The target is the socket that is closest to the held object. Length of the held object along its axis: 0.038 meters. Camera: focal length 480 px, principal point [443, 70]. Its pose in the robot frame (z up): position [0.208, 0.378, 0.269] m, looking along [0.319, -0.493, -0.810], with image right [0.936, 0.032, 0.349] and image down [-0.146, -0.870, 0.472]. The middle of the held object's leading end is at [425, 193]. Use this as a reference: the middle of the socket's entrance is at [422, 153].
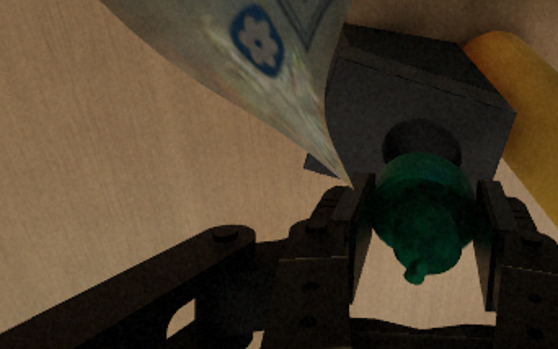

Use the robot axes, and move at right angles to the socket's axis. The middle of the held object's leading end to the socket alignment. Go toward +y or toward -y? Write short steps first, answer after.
Move to the right ≈ -0.8 mm, along [0.95, 0.03, 0.30]
Move further from the camera ≈ 4.1 mm, along [-0.08, -0.93, 0.35]
y: -0.8 × 0.03 + 4.1 × -0.93 = -3.8 mm
Final answer: -y

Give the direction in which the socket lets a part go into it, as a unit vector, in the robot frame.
[0.29, -0.36, -0.89]

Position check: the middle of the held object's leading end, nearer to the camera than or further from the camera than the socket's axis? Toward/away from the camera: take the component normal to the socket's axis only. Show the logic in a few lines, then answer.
Leading end at [425, 193], socket at [422, 153]
Gap along the axis ≈ 56.9 mm
Pushed straight in, it lands at [423, 144]
Its miss has a component of 8.4 px nearer to the camera
Scale that way ≈ 2.05 px/mm
Offset = 8.4 / 2.05 = 4.1 mm
Final answer: nearer

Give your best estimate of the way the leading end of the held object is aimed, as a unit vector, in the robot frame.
[0.29, -0.35, -0.89]

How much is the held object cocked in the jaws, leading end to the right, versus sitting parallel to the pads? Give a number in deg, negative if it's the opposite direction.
-2

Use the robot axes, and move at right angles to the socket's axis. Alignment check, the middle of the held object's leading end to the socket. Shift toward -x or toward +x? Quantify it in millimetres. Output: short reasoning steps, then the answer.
Move to the right ≈ -0.8 mm, along [0.95, 0.03, 0.30]
Move further from the camera ≈ 4.1 mm, along [-0.08, -0.93, 0.35]
x: -0.8 × 0.95 + 4.1 × -0.08 = -1.1 mm
Final answer: -x, 1.1 mm

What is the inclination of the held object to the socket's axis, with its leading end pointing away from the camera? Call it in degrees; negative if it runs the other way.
0
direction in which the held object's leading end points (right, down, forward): [-0.05, -0.15, 0.99]
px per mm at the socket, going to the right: 2.1
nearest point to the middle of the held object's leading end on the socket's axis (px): [423, 204]
